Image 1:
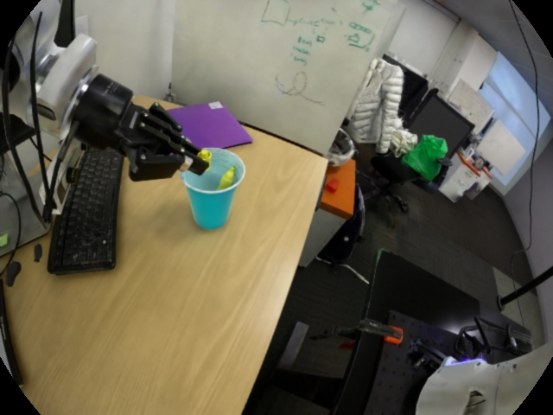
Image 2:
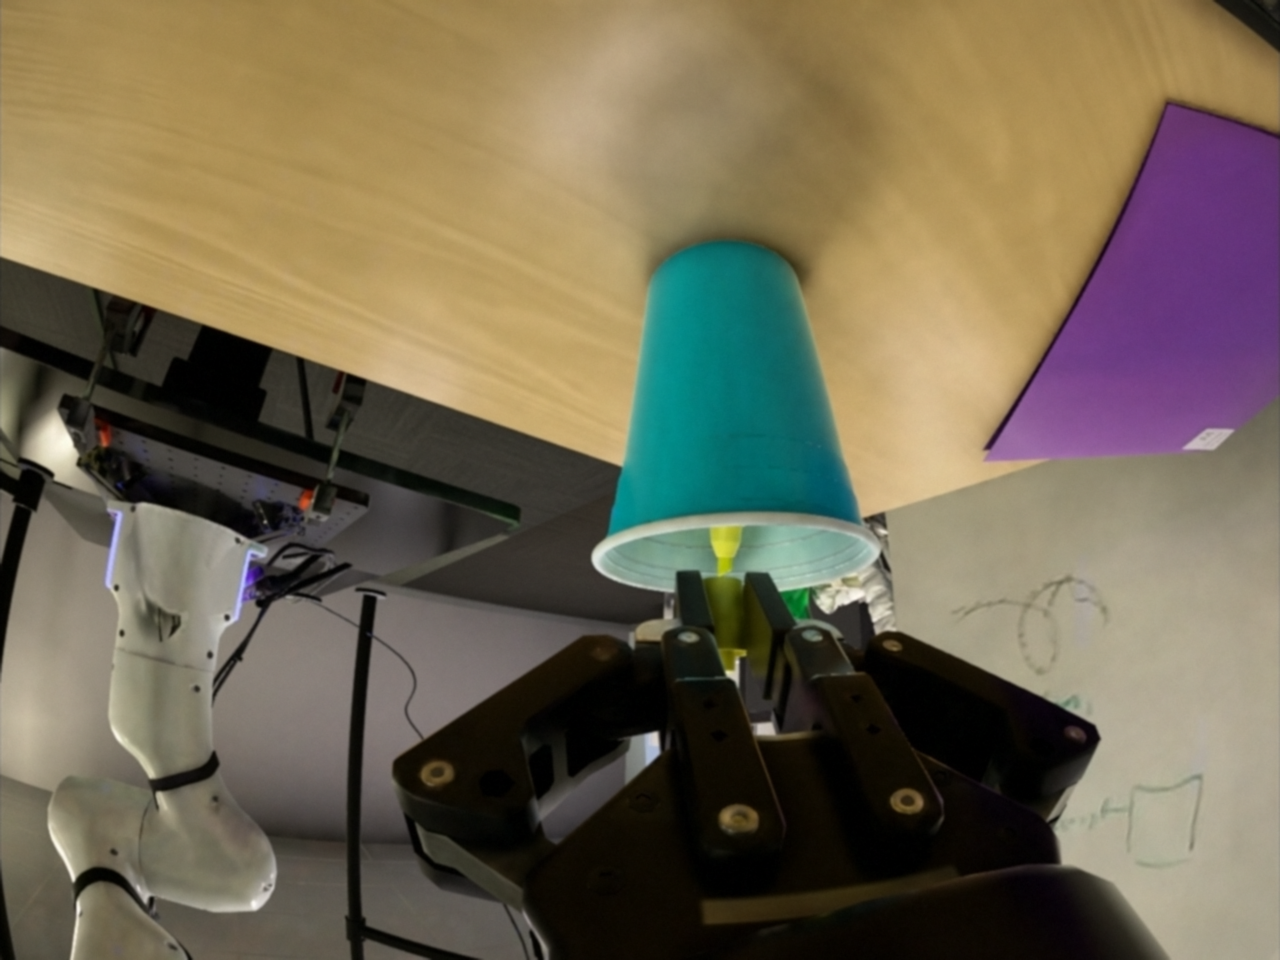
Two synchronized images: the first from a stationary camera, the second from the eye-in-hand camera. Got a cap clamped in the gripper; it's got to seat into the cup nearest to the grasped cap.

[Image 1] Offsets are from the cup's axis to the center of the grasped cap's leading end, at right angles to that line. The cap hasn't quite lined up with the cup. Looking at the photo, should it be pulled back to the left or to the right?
It should be pulled back to the right.

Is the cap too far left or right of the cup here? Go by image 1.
left

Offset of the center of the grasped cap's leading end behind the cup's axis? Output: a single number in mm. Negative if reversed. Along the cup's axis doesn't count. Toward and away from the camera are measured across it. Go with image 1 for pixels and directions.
-9.1

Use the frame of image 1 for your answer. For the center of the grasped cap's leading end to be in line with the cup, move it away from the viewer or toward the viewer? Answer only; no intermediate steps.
away
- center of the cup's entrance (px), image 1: [211, 167]
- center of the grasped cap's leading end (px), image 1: [205, 167]
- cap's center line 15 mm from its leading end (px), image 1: [204, 159]
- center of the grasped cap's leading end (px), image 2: [718, 582]
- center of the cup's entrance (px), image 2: [737, 567]
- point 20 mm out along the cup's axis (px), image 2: [738, 627]
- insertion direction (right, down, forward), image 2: [0.02, -0.93, 0.38]
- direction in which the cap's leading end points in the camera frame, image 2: [0.02, -0.90, 0.43]
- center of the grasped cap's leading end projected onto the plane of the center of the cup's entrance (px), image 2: [718, 559]
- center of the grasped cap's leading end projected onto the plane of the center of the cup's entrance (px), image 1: [205, 171]

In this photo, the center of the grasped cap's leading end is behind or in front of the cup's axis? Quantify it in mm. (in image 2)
11.7 mm in front

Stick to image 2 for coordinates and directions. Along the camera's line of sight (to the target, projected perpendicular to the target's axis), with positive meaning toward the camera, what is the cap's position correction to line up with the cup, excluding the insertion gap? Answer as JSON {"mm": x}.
{"mm": -11.7}

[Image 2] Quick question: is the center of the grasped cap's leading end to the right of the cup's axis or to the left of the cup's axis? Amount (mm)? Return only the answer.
6.0 mm left

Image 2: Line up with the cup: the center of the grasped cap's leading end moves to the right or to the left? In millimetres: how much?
6.0 mm right
